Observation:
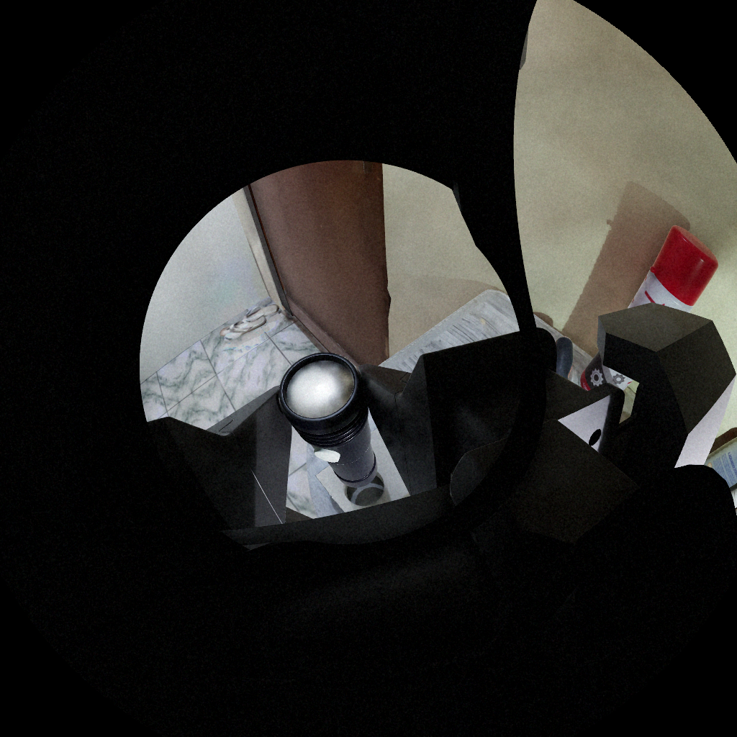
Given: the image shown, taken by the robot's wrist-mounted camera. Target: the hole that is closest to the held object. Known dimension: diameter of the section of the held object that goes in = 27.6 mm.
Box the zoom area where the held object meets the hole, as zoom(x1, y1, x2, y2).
zoom(250, 380, 420, 550)
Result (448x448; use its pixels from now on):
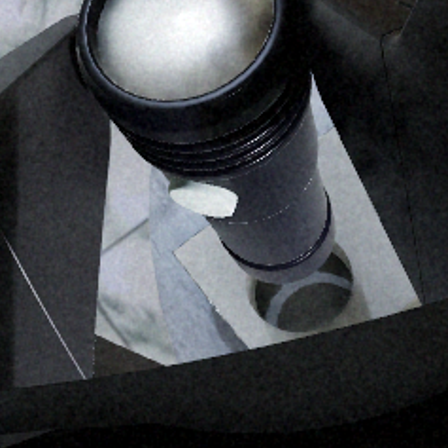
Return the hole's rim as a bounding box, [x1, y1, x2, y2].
[245, 228, 353, 332]
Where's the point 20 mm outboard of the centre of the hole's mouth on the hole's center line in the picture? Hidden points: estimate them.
(291, 263)
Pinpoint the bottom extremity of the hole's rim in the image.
(298, 332)
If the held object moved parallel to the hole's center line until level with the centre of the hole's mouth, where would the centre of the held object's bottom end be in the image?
(290, 251)
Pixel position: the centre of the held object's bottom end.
(281, 231)
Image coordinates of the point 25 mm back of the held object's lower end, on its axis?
(266, 201)
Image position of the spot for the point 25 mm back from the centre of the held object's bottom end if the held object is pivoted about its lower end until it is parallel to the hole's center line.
(268, 201)
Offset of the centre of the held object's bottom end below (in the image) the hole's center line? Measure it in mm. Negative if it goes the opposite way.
-8.1
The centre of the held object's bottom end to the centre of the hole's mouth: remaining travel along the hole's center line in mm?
Unclear when looking along the axis: probably 11 to 34 mm. A look from the side would help.
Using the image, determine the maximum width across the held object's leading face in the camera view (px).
109 px
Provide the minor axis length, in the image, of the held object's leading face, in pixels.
102 px
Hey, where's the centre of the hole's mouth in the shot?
(298, 279)
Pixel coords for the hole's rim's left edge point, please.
(245, 280)
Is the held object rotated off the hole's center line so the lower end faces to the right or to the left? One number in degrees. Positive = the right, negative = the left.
1
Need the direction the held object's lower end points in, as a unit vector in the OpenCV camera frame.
[0.09, 0.58, 0.81]
